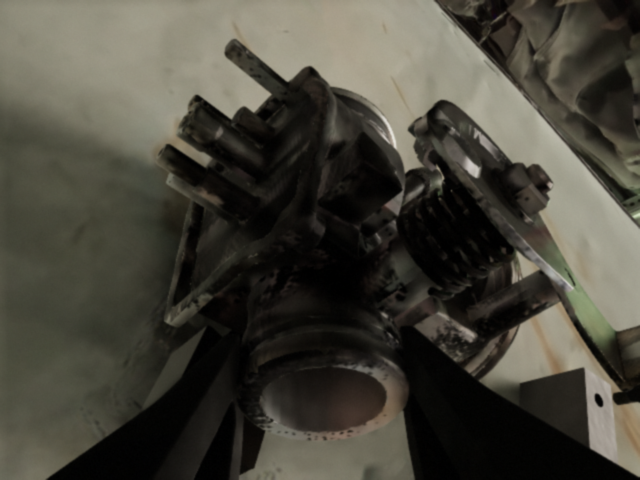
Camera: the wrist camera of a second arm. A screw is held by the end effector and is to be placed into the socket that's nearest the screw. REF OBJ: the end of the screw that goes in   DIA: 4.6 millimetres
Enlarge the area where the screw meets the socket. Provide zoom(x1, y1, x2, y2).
zoom(540, 370, 640, 470)
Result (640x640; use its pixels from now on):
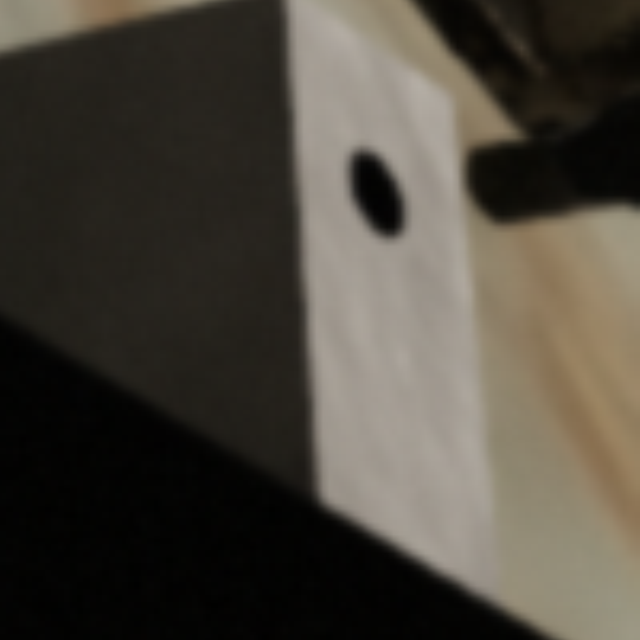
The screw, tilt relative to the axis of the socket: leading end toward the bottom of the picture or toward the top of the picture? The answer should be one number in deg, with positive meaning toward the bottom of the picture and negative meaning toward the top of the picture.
-2
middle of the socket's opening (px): (377, 193)
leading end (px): (484, 186)
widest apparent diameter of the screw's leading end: 85 px
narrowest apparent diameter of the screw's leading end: 42 px
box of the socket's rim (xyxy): [348, 149, 405, 238]
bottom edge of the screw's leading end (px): (499, 227)
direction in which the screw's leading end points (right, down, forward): [-0.50, 0.39, 0.77]
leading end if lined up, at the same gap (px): (494, 171)
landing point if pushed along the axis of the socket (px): (367, 208)
